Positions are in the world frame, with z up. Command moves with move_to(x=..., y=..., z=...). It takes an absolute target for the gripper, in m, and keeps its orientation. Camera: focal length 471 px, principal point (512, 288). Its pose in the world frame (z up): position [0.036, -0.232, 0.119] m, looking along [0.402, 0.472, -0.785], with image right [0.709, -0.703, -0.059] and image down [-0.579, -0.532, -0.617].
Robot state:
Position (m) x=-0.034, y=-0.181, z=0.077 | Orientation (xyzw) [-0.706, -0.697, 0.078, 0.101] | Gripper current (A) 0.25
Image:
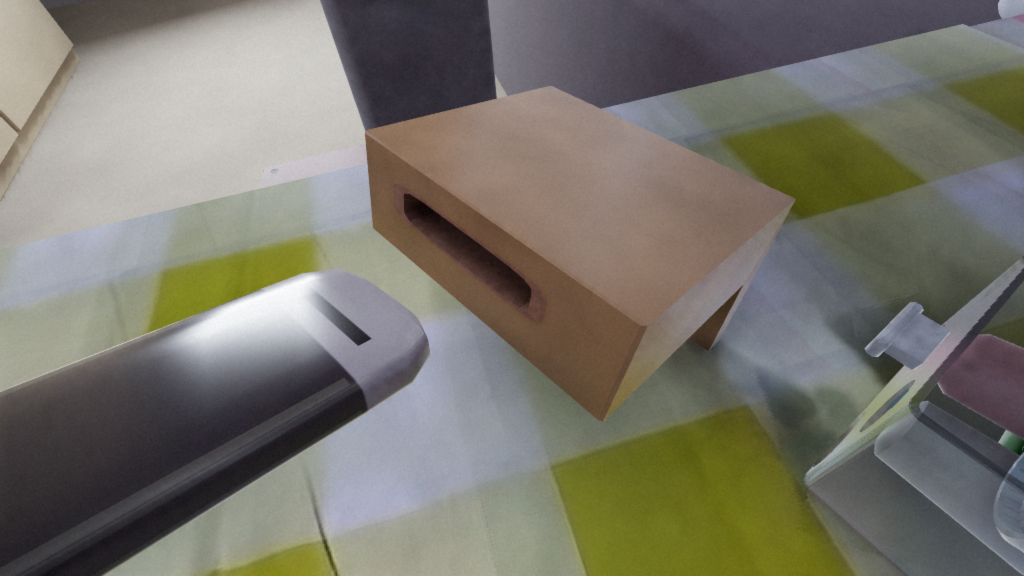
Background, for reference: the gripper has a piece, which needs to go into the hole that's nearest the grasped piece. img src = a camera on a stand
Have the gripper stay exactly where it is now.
move_to(x=-0.034, y=-0.181, z=0.077)

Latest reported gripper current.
0.25 A
